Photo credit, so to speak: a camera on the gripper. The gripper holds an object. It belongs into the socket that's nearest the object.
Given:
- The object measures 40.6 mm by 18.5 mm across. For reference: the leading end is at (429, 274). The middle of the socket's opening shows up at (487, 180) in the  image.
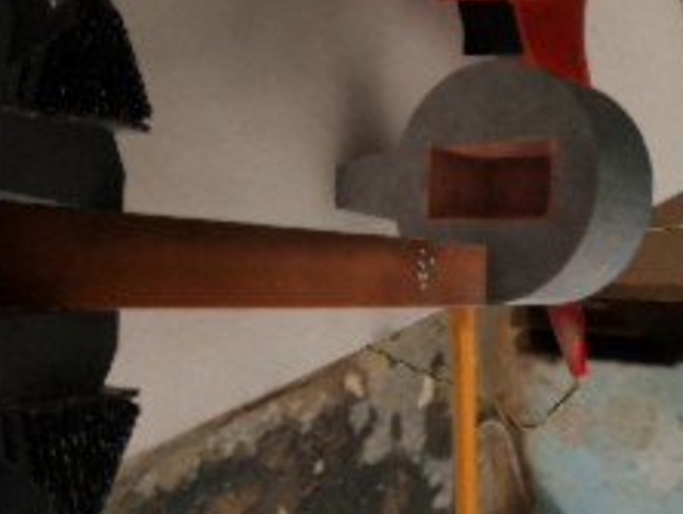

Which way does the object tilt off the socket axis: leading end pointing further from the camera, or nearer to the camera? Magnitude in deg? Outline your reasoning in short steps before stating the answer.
If it were straight, the object would be seen about 37° from end-on
It's seen about 34° from end-on
Its back end leans 37 - 34 = 3° nearer to the camera, so its leading end points further from the camera
=> 3° further
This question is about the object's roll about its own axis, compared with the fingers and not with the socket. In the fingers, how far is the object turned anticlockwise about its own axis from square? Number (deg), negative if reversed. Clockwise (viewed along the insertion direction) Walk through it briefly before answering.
Across its leading end, its midline runs from (428, 304) to (430, 243)
Square in the fingers, that would run from (428, 304) to (430, 243)
So it's rolled about 0°
=> 0
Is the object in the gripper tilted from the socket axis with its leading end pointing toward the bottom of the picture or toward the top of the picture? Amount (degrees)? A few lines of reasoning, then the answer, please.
Leading end at (429, 274)
50 mm back along its center line: (323, 269)
If it were straight, that would be at (316, 270)
The difference has a component of 1.6 px toward the top of the picture
At about 3.78 px/mm, that's 1.6 / 3.78 = 0.4 mm
Its back end leans asin(0.4 / 50) = 0° that way
=> 0°
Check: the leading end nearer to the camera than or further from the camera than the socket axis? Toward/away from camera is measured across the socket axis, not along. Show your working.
Leading end at (429, 274), socket at (487, 180)
Gap along the axis ≈ 16.5 mm
Pushed straight in, it lands at (460, 274)
Its miss has a component of 17.4 px further from the camera
Scale that way ≈ 2.61 px/mm
Offset = 17.4 / 2.61 = 6.7 mm
=> further
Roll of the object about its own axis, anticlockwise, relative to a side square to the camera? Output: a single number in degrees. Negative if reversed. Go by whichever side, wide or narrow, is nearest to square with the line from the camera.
0
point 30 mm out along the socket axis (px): (430, 170)
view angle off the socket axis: 34°
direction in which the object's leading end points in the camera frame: [0.54, 0.05, 0.84]
